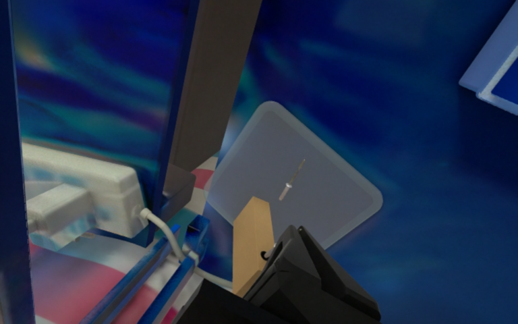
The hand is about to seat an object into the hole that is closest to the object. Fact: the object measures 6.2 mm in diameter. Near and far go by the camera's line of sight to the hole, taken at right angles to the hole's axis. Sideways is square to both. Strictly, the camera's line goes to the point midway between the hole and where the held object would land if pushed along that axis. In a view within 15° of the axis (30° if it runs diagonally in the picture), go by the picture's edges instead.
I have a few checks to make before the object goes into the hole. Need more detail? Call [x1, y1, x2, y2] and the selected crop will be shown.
[220, 200, 320, 300]
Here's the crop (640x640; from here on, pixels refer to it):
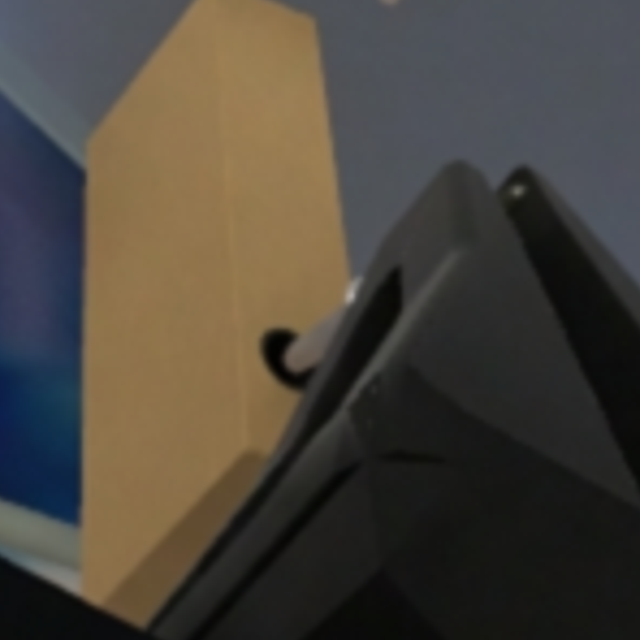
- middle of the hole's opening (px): [291, 359]
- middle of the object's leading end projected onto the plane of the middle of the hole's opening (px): [281, 373]
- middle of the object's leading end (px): [291, 362]
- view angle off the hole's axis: 50°
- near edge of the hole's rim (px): [277, 375]
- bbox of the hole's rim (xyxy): [266, 333, 317, 386]
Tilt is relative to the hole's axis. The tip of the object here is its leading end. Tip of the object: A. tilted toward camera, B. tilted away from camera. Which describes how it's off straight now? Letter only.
B
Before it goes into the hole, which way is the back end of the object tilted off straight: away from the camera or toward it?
The back end is tilted 12° toward the camera.
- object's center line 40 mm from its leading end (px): [486, 216]
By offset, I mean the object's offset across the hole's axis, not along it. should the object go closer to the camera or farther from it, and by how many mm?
farther from the camera, 3 mm
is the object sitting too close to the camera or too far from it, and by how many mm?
too close to the camera, 3 mm
